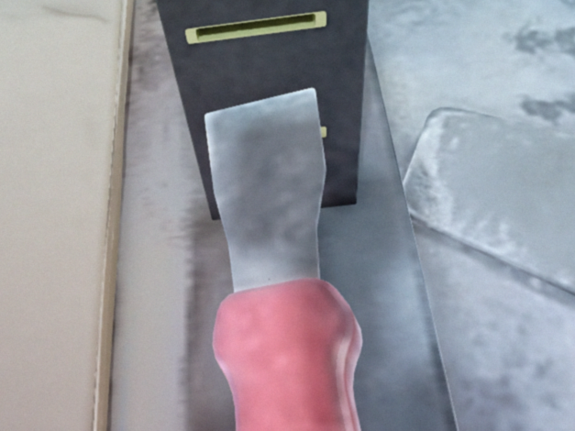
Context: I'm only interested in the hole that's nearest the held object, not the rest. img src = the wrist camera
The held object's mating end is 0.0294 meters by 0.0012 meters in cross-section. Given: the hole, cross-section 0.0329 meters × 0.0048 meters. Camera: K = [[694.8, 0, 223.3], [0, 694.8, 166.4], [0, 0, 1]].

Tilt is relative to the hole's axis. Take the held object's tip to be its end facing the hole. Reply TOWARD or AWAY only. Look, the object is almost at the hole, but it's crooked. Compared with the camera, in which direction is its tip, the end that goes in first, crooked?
AWAY

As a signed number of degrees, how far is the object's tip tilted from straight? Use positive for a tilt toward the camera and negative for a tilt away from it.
-2°

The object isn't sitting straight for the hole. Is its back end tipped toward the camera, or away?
Toward

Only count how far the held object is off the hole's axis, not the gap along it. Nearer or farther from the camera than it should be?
farther

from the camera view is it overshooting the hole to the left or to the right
to the left

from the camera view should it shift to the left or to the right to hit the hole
to the right

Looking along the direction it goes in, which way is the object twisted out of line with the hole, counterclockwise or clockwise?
It's twisted 11° counterclockwise out of line.

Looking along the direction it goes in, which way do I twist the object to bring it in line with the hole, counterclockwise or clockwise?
Twist it 11° clockwise.
